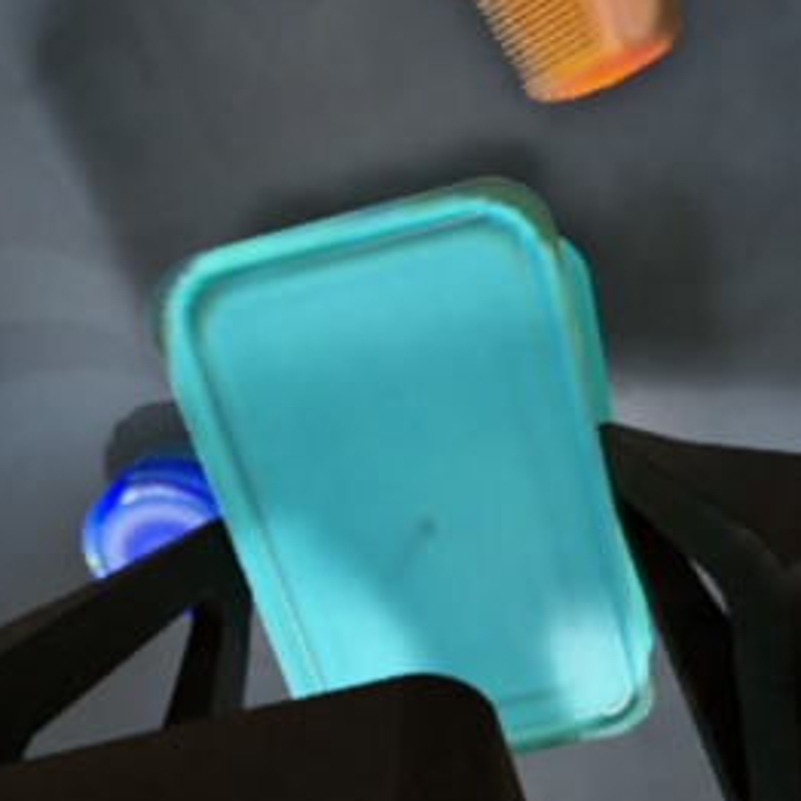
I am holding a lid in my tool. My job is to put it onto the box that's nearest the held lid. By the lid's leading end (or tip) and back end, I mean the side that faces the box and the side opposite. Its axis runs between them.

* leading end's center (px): [424, 509]
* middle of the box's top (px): [463, 514]
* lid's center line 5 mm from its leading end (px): [423, 521]
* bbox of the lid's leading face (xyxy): [138, 162, 658, 777]
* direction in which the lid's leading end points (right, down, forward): [-0.02, -0.29, 0.96]
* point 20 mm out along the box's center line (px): [467, 573]
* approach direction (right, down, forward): [-0.05, -0.41, 0.91]
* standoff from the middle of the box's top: 14.1 mm
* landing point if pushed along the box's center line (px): [425, 472]
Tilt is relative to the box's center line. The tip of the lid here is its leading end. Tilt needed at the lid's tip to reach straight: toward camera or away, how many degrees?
Toward, 7°
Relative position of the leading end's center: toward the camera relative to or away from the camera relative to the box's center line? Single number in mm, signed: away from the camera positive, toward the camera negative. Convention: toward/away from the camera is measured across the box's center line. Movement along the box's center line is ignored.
-10.3
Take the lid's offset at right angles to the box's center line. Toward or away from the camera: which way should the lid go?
Away from the camera
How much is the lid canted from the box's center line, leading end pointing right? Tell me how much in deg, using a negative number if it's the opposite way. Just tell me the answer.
+2
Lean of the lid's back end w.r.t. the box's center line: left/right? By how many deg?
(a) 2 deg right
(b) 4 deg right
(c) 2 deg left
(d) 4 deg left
c
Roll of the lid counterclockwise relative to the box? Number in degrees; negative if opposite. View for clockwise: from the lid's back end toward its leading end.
+1
